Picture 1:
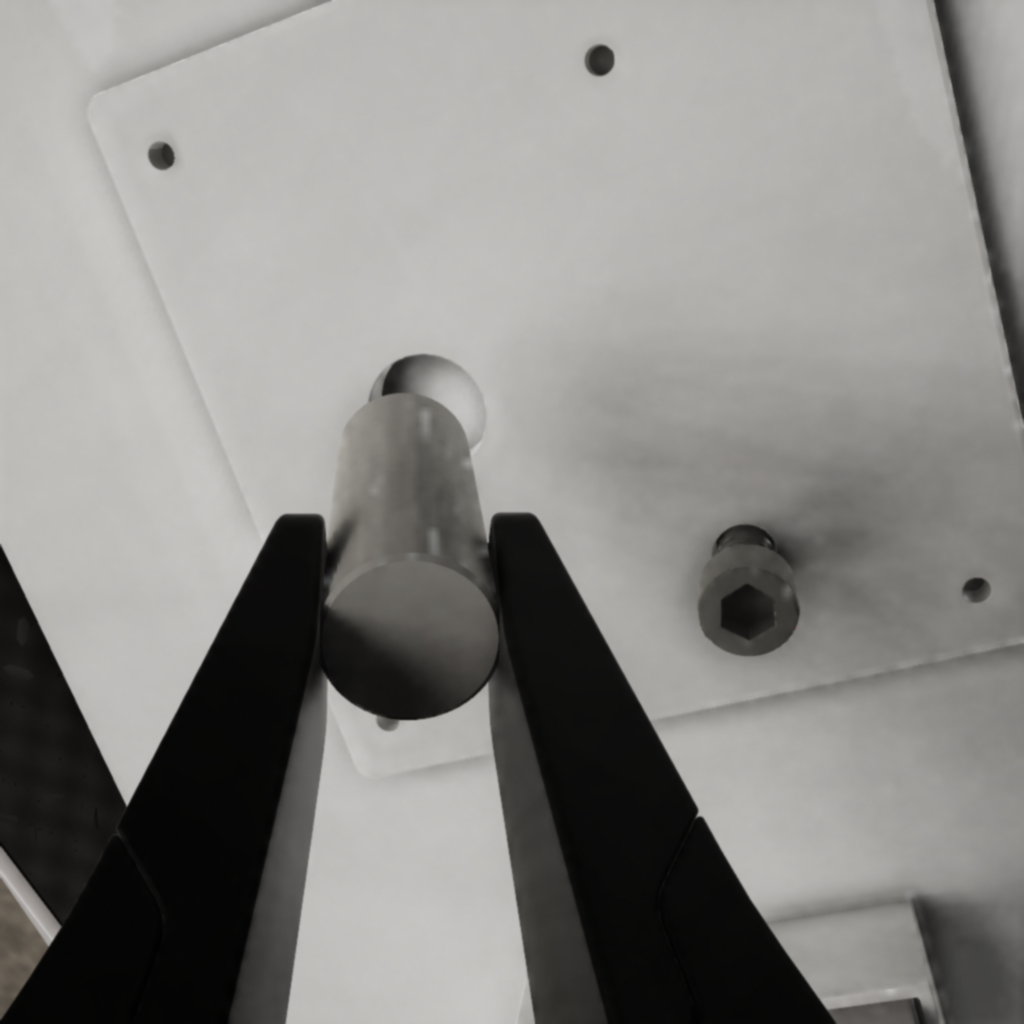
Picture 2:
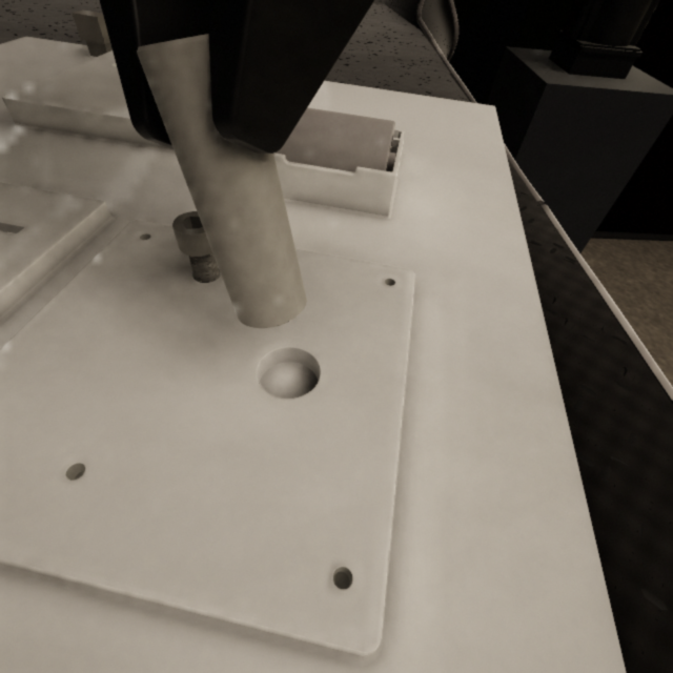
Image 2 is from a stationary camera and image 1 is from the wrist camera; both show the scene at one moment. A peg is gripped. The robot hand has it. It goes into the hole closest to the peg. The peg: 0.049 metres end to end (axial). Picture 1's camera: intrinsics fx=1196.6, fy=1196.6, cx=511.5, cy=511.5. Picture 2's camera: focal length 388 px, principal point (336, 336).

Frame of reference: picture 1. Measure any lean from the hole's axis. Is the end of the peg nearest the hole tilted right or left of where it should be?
left
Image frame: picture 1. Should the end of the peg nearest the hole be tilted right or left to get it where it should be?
right
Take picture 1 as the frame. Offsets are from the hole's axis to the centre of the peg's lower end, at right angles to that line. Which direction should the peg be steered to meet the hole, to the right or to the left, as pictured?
It should be steered to the left.
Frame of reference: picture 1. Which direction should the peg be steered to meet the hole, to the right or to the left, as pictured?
It should be steered to the left.
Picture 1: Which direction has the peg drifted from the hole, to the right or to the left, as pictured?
It has drifted to the right.
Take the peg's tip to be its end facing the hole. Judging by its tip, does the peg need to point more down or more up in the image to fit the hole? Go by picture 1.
down
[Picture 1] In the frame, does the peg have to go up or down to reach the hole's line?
It has to go down in the frame.
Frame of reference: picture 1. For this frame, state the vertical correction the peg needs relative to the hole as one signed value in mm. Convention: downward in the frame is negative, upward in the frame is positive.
-1.5 mm
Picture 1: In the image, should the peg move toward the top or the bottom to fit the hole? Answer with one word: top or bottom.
bottom
